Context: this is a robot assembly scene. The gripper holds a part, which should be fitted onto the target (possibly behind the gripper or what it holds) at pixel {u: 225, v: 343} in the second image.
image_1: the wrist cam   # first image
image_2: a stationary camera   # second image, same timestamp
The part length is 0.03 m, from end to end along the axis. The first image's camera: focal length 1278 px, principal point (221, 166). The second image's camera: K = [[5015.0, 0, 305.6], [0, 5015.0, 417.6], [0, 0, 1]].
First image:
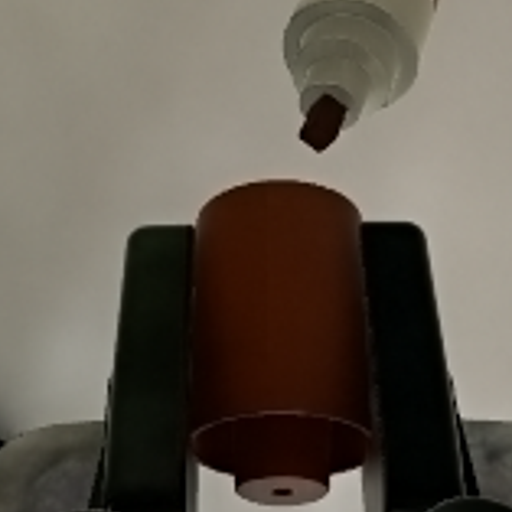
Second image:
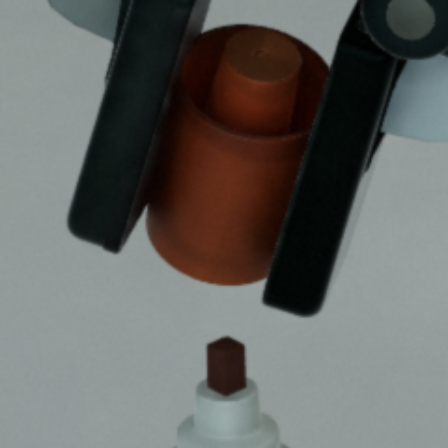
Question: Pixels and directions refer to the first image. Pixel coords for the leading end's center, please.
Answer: (279, 222)

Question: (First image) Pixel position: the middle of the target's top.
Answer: (316, 138)

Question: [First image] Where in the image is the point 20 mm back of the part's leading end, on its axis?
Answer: (281, 393)

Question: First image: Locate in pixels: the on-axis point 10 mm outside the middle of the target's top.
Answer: (295, 193)

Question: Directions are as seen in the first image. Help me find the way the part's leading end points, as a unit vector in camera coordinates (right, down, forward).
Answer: [0.01, -0.84, 0.54]

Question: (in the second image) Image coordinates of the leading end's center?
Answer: (219, 232)

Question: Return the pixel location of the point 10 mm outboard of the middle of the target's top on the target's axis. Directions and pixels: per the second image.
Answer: (223, 270)

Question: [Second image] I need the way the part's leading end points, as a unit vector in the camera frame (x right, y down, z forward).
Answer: [-0.18, 0.66, 0.73]

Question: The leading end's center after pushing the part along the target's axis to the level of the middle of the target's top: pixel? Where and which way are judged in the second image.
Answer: (222, 343)

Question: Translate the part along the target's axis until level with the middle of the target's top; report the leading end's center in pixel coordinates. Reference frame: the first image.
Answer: (313, 138)

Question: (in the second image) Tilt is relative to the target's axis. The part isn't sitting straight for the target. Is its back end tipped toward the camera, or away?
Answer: Toward

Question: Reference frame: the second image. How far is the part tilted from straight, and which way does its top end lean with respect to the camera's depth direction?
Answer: 20.4 degrees, top end toward the camera

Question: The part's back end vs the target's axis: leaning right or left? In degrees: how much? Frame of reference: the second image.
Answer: 10.9° right

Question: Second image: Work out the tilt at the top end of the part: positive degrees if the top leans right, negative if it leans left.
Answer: +10.9°
